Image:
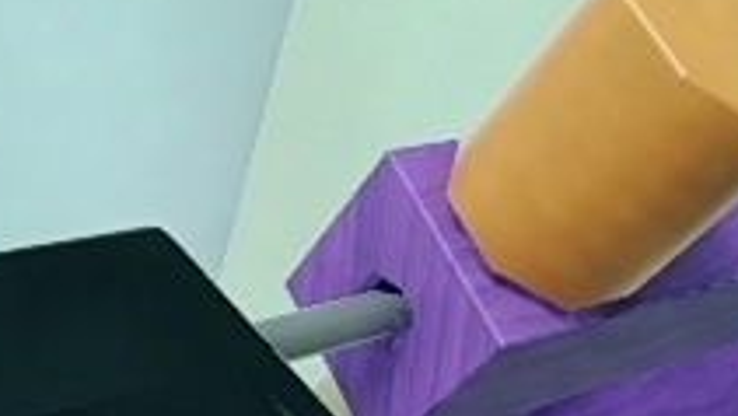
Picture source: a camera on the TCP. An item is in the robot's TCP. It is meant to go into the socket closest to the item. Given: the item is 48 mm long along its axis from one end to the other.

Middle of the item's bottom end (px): (405, 306)
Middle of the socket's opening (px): (380, 312)
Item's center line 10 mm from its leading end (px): (322, 328)
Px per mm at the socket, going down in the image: 10.2
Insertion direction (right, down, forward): [0.83, -0.18, 0.53]

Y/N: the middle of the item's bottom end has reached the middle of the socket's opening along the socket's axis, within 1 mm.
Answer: Yes
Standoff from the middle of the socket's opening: 0 mm
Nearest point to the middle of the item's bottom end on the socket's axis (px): (376, 313)
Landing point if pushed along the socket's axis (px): (409, 305)

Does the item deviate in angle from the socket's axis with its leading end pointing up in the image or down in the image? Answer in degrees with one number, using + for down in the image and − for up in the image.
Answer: -1

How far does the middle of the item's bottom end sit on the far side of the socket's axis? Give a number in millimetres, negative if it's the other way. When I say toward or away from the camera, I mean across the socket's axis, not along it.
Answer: -4

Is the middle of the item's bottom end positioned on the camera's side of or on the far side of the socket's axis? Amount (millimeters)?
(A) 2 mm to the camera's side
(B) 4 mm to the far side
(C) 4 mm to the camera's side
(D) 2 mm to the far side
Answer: C
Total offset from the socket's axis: 4 mm
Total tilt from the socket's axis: 1°
